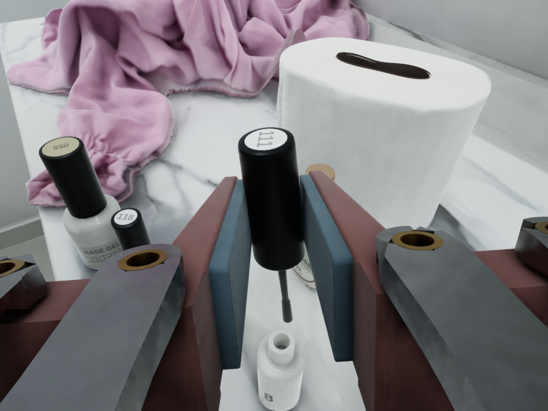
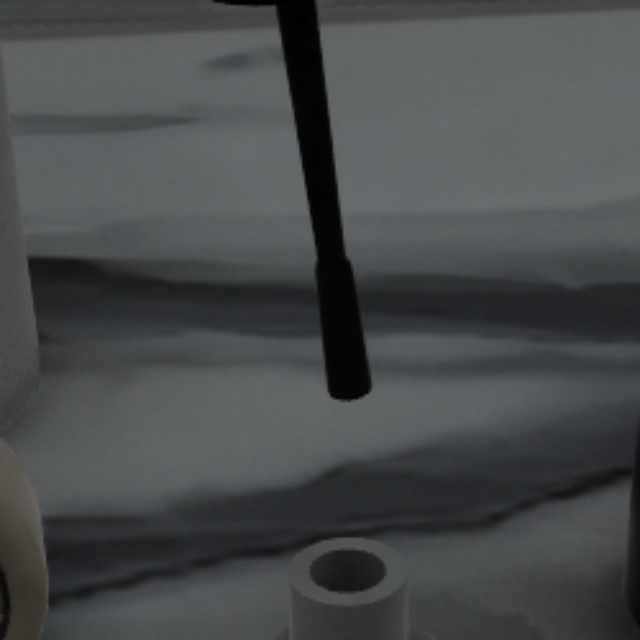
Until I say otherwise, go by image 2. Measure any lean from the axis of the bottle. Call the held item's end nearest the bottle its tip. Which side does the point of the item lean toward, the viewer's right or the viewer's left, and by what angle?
The viewer's right, 5.8°
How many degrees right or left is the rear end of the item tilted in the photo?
5.8° left.
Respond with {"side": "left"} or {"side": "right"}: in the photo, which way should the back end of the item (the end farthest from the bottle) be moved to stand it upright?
{"side": "right"}
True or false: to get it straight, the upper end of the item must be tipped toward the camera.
False
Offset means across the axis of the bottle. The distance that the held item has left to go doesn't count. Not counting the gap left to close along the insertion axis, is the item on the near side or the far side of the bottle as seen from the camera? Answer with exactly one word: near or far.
far
